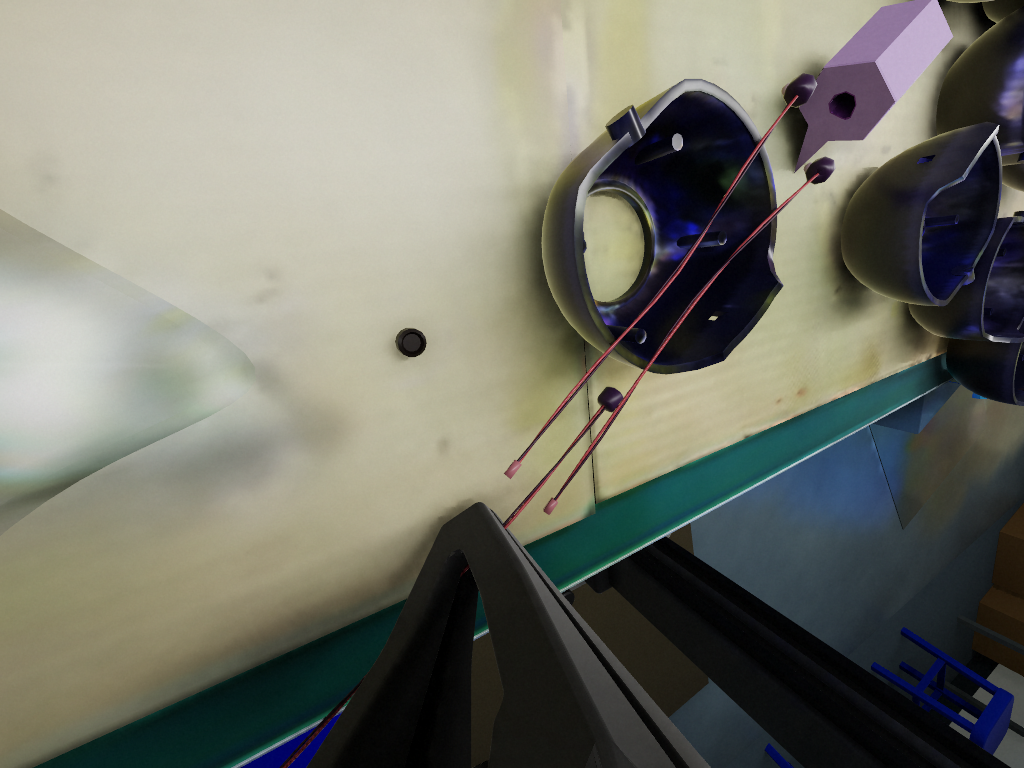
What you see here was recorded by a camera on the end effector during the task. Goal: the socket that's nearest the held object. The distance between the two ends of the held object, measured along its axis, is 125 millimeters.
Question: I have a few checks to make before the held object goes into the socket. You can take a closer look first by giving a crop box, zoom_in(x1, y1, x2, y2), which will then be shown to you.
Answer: zoom_in(330, 0, 960, 630)
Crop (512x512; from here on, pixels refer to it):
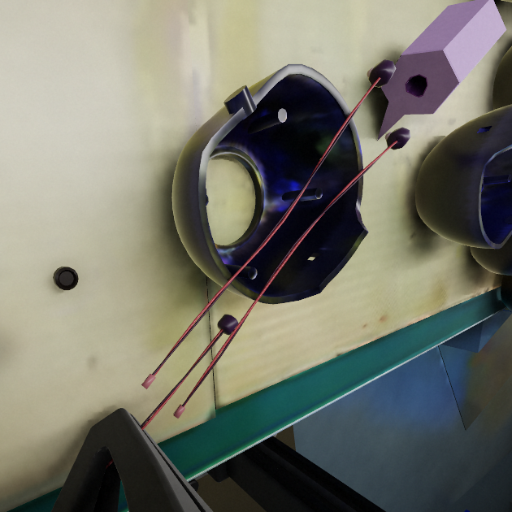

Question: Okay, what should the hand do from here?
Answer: Move the held object 7.4 mm left and 4.3 mm to the near side. Then push it straight in.
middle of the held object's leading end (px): (233, 319)
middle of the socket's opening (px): (417, 85)
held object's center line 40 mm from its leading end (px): (153, 410)
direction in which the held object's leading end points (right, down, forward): [0.67, -0.71, 0.18]
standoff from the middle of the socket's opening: 122.5 mm
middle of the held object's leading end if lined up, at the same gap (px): (219, 301)
